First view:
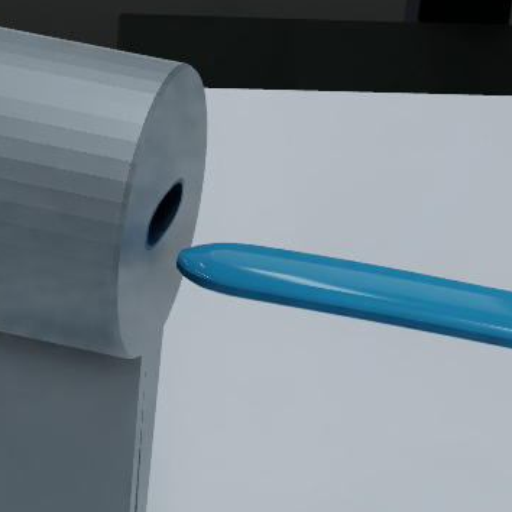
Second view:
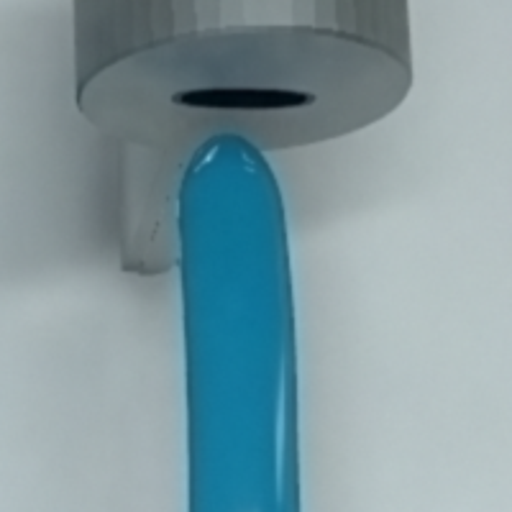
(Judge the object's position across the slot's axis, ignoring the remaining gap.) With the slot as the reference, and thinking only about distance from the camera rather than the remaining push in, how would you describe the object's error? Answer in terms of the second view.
Further from the camera than the target
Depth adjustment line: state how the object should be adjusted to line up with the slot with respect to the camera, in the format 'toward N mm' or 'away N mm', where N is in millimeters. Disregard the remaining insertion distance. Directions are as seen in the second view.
toward 4.7 mm
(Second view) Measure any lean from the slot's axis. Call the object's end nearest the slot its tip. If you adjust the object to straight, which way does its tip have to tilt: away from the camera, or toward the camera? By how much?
Toward the camera, 2 degrees
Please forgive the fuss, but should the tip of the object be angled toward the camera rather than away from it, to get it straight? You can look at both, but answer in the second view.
Yes
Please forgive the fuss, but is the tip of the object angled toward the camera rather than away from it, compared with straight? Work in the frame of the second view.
No
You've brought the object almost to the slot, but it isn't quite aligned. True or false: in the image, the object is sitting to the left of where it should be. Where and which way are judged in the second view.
True
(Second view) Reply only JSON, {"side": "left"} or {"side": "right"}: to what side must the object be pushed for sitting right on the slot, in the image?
{"side": "right"}
